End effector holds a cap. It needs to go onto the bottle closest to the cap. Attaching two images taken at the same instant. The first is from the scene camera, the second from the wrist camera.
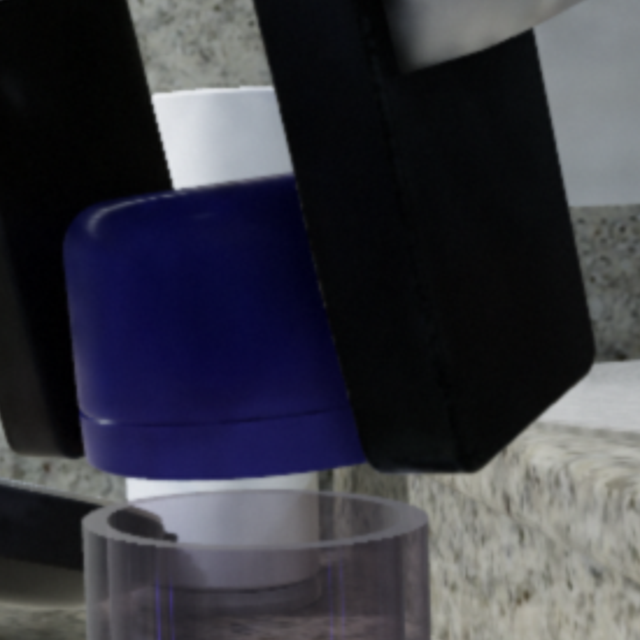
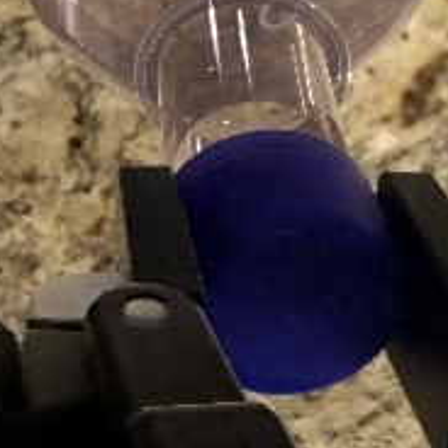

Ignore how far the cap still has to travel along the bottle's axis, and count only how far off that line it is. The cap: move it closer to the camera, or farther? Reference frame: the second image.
Closer

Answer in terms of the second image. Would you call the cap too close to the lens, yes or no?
No

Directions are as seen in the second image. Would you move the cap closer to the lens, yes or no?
Yes

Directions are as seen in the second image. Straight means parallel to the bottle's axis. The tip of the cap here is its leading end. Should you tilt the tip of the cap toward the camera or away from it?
toward

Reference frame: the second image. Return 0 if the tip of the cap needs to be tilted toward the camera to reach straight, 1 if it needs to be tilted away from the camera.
0

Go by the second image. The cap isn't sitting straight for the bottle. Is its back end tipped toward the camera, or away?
Toward

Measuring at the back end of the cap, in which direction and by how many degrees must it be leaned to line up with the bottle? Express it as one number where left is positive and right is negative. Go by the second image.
+3°

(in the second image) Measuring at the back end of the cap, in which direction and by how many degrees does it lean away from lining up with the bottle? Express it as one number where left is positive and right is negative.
-3°
